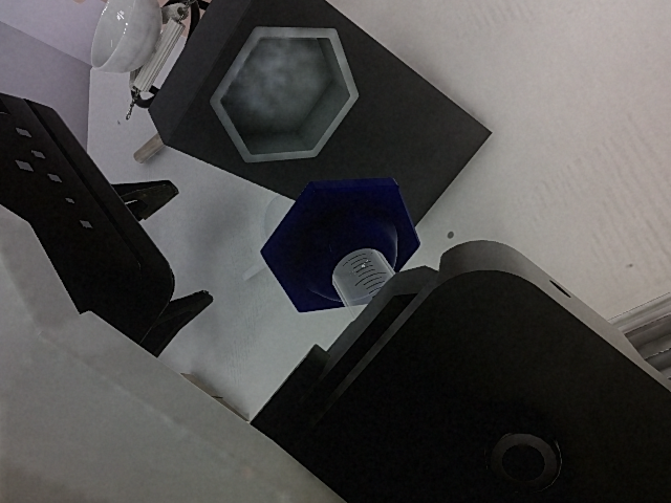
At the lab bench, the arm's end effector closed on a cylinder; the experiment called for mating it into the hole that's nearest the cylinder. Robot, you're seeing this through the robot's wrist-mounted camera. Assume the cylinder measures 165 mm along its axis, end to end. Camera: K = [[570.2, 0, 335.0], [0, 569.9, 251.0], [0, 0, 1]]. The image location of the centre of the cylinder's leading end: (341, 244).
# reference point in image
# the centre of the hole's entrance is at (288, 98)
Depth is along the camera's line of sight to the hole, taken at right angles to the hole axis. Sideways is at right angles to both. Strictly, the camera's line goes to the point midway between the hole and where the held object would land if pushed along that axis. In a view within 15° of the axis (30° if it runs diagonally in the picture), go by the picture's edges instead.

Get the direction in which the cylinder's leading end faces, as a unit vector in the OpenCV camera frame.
[-0.34, -0.56, 0.76]
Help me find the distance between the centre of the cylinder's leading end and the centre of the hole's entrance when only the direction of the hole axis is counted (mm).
89.2 mm
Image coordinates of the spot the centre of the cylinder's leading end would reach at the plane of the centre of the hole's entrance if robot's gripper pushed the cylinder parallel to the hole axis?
(256, 127)
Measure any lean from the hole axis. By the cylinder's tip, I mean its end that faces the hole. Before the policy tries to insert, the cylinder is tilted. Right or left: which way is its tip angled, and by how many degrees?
Right, 2 degrees
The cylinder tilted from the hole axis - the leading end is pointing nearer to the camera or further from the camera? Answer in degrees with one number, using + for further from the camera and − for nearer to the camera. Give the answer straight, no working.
7
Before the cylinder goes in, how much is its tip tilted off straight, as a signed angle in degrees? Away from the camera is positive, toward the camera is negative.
+7°
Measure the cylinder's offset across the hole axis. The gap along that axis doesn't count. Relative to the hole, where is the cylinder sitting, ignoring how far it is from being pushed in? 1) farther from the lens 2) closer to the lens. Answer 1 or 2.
1
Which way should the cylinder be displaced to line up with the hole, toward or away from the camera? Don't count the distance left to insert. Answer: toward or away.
toward
